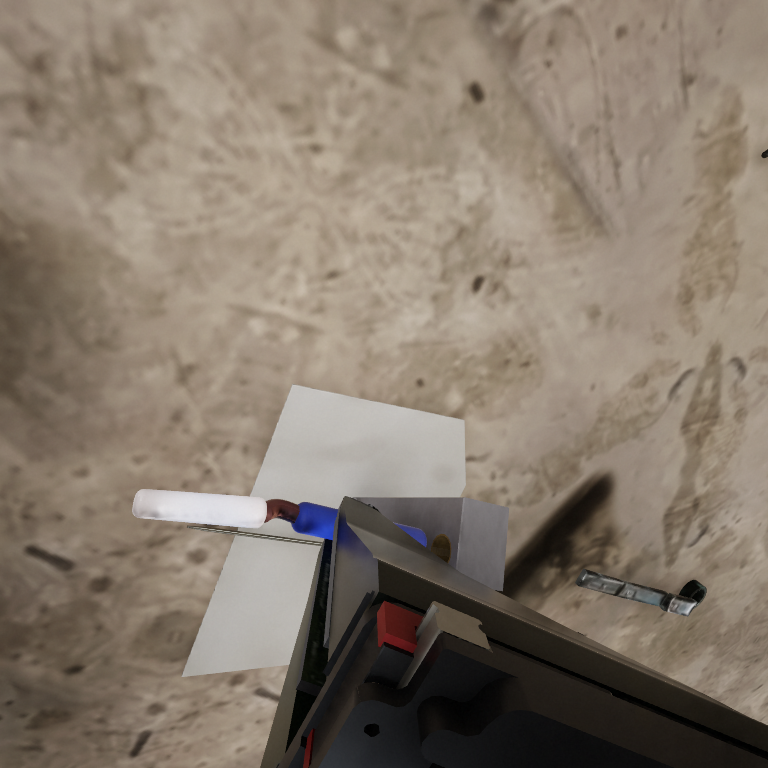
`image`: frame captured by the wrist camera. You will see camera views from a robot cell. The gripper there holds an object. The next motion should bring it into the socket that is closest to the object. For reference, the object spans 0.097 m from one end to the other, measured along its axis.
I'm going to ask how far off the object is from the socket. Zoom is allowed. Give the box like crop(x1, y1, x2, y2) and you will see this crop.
crop(380, 480, 480, 580)
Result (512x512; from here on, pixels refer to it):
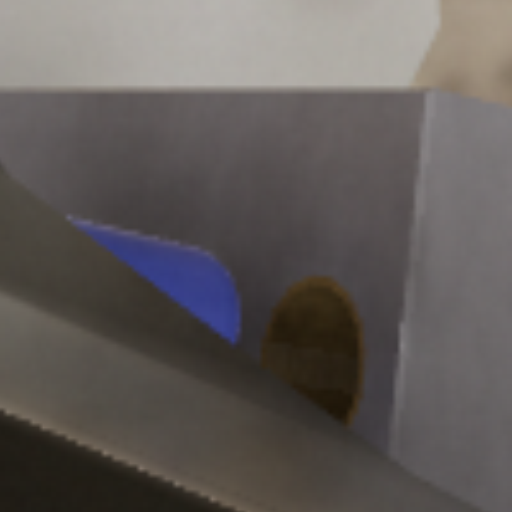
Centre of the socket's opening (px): (310, 367)
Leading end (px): (214, 323)
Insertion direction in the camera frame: [0.85, 0.28, 0.45]
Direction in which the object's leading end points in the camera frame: [0.83, 0.28, 0.48]
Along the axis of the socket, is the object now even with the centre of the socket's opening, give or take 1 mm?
No
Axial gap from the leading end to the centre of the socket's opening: 5.6 mm
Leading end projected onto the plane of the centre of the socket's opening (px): (278, 334)
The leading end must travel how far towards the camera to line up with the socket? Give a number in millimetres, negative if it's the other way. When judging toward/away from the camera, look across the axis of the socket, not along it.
+4.2
